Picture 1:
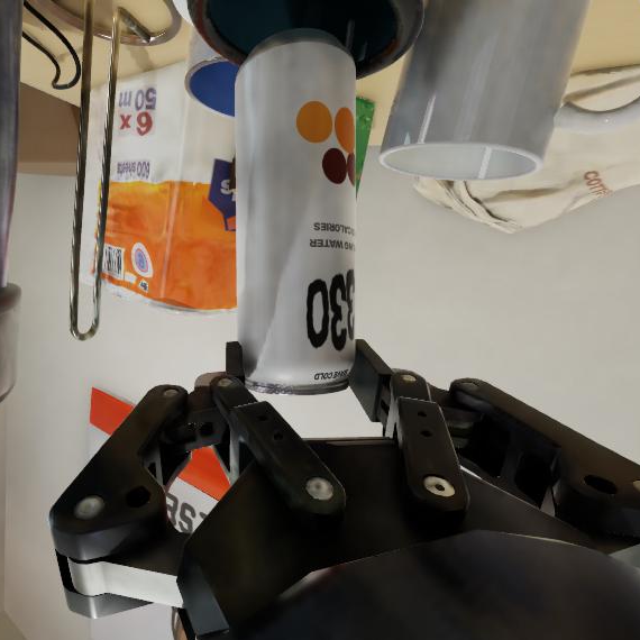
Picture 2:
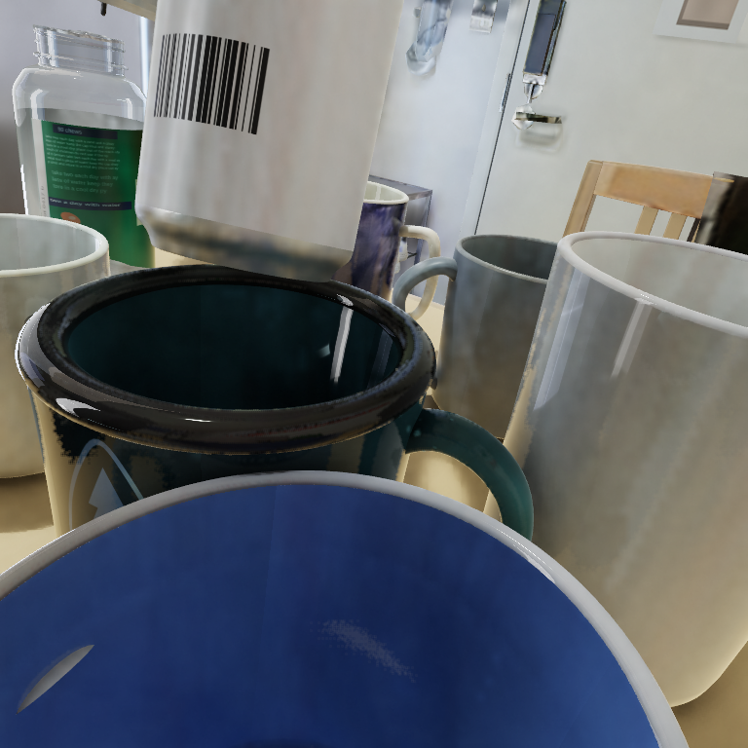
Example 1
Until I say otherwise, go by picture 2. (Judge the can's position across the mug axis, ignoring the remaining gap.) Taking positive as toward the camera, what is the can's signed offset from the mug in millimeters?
-3.8 mm

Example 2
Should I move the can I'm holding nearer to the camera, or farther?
I should move it nearer.

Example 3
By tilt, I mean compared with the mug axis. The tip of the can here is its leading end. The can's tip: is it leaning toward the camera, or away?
toward

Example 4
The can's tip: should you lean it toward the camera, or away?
away

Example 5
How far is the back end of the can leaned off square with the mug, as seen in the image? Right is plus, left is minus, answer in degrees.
6.5°

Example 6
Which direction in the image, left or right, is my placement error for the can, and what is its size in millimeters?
Left, 0.7 mm

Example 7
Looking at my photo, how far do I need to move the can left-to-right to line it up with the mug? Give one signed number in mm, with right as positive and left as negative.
+0.7 mm

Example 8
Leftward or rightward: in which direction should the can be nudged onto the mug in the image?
Rightward
